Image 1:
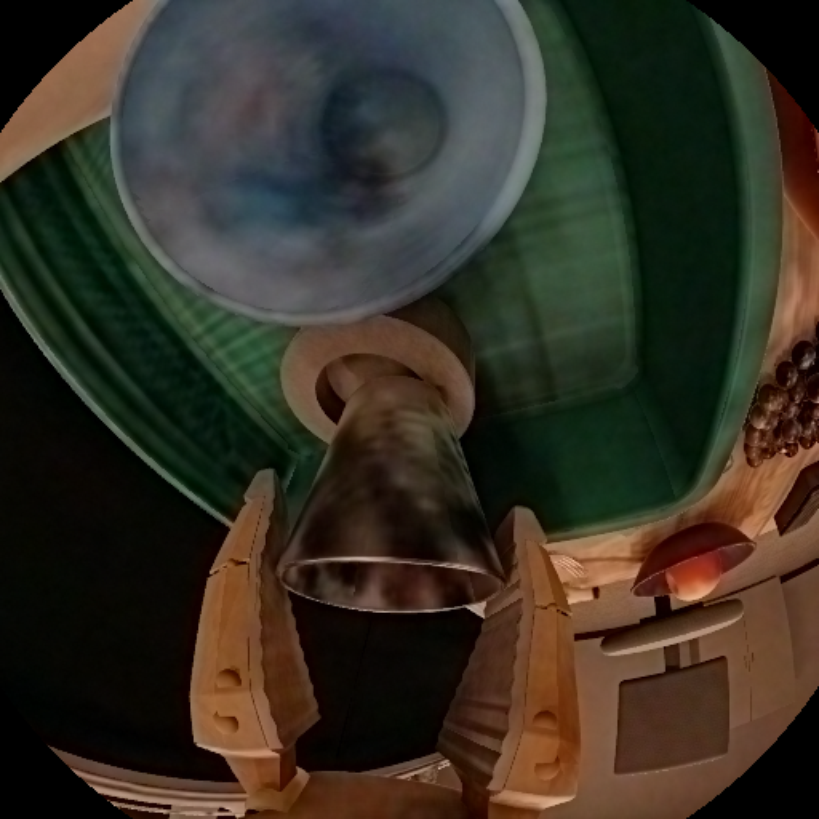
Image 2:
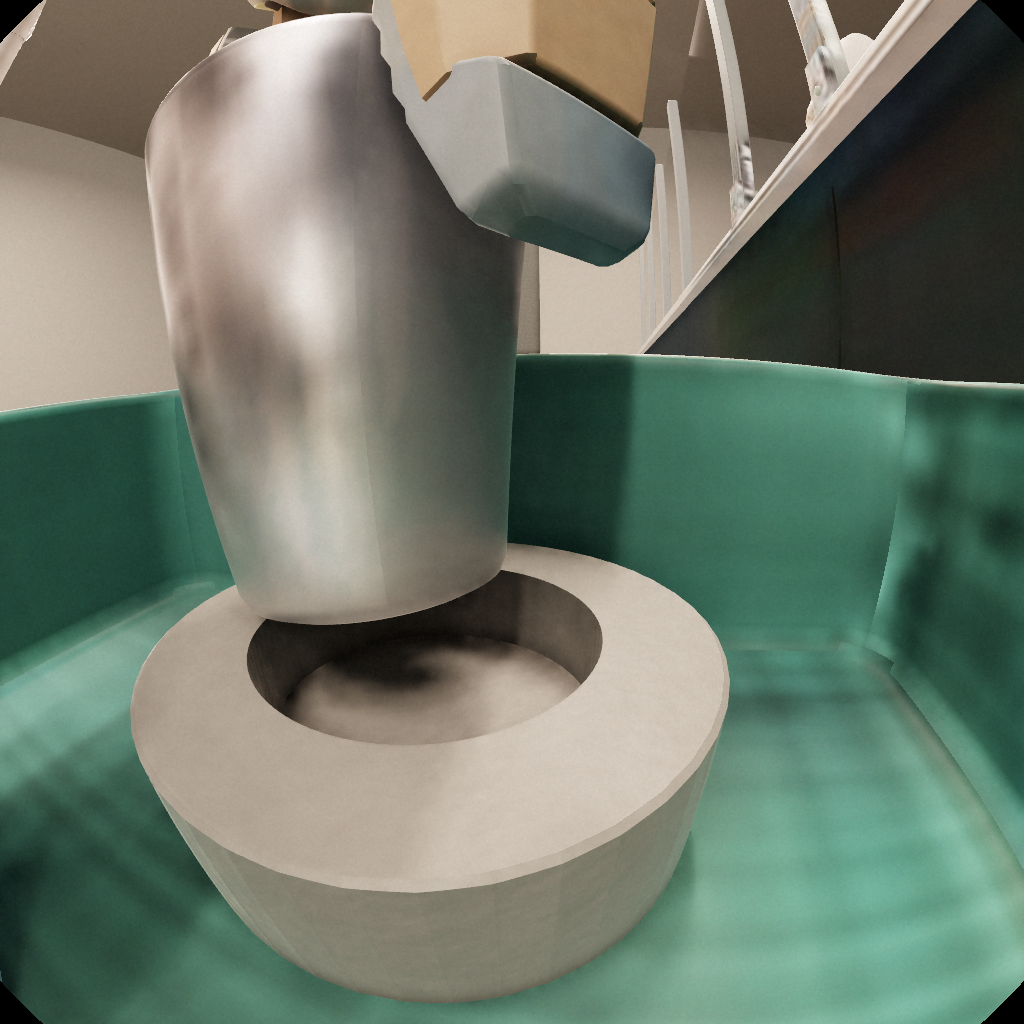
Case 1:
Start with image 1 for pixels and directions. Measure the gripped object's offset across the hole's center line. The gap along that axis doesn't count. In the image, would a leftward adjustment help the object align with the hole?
Yes
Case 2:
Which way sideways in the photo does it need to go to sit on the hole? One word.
left
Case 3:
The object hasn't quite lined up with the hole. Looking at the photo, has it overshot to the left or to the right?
It has overshot to the right.
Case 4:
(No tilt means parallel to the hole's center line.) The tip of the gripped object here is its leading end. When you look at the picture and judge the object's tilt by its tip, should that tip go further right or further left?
The tip should go further right.
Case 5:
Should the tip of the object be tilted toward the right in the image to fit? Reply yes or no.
yes
